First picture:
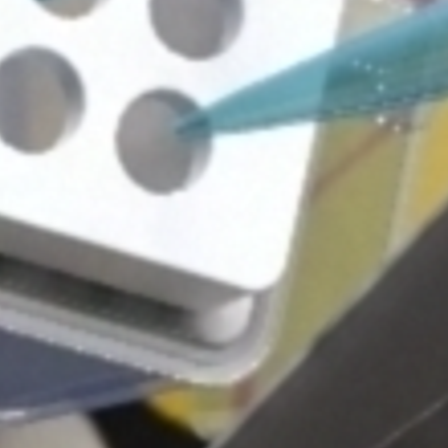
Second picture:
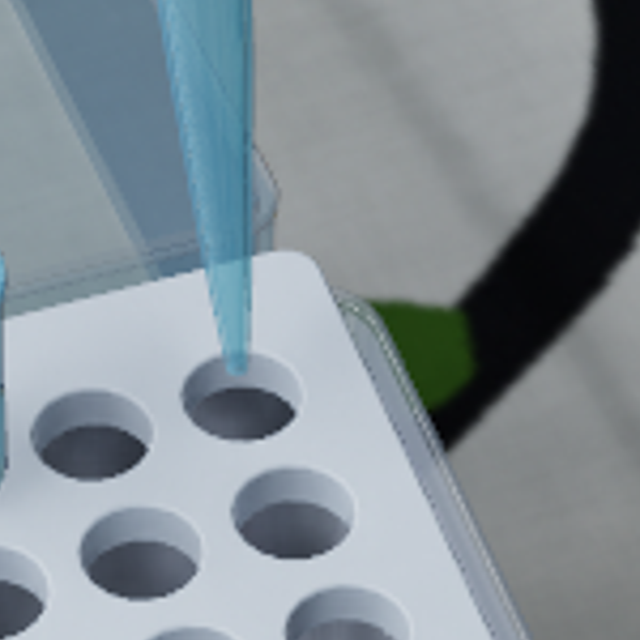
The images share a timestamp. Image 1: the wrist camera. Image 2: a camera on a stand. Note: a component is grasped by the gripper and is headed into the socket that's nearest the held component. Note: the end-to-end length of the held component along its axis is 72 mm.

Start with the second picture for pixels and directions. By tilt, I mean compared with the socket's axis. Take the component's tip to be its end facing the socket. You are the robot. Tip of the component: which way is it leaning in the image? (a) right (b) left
a
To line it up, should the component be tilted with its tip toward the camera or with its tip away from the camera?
Tilt it 7° with its tip away from the camera.
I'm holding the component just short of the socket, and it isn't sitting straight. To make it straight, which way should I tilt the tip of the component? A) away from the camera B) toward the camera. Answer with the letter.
A
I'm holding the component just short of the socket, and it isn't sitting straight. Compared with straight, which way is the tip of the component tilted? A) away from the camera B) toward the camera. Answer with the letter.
B
